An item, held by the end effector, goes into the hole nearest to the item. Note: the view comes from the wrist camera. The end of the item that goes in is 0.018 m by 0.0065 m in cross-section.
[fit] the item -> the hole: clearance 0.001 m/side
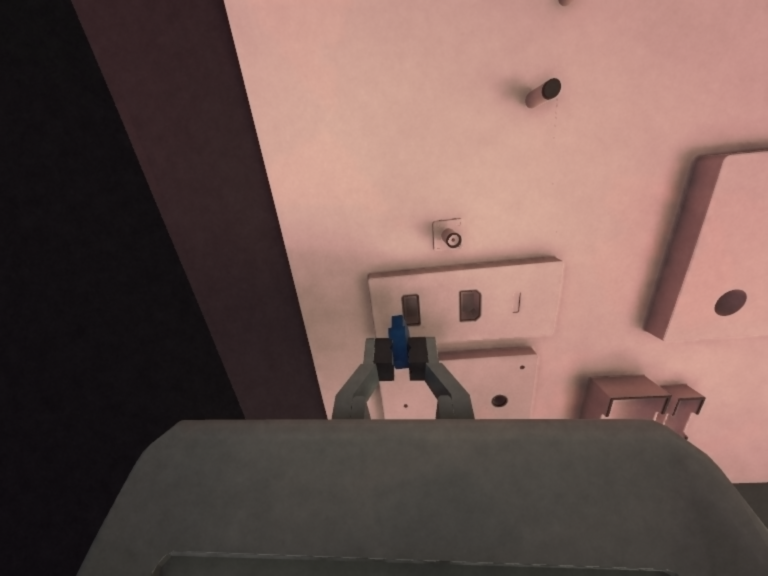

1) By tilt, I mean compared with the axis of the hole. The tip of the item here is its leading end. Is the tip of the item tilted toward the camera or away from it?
toward
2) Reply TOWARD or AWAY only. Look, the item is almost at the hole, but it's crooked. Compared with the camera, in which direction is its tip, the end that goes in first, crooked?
TOWARD
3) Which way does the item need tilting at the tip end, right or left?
Left
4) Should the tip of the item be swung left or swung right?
It should be swung left.
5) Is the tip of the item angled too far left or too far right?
Too far right
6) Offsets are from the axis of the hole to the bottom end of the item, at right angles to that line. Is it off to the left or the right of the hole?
left
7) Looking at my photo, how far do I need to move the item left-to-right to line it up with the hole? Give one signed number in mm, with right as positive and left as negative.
+7.3 mm
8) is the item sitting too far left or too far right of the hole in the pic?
too far left
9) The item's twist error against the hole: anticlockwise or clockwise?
The twist error is anticlockwise.
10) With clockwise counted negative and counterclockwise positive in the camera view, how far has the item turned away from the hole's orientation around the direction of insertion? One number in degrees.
+10°
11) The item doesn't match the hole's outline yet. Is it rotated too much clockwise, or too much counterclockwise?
It's rotated too much counterclockwise.
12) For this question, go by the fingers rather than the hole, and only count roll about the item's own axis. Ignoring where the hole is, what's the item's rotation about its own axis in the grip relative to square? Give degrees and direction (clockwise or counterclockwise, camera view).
12° counterclockwise
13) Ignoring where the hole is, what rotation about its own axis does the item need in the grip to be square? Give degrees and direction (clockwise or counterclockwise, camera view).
12° clockwise
